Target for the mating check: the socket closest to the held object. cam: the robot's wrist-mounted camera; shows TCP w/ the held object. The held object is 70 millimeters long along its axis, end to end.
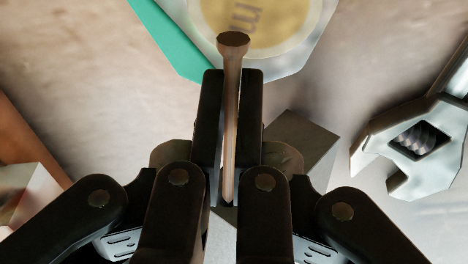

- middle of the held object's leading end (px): (228, 203)
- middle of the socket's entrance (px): (228, 197)
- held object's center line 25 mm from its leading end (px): (229, 155)
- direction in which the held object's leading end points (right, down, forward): [-0.03, 0.77, 0.63]
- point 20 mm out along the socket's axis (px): (229, 164)
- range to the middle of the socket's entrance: 17.6 cm
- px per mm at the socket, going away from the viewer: 2.1
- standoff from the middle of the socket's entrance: 1 mm
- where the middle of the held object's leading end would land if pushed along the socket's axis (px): (228, 204)

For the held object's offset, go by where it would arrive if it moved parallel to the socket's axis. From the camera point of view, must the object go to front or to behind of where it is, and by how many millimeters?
To behind, 3 mm

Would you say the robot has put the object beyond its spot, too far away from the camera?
No

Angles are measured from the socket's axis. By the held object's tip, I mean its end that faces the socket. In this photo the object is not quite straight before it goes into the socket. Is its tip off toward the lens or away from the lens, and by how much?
Toward the lens, 6°

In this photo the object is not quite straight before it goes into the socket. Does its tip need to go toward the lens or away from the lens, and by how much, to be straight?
Away from the lens, 6°
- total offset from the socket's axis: 3 mm
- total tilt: 6°
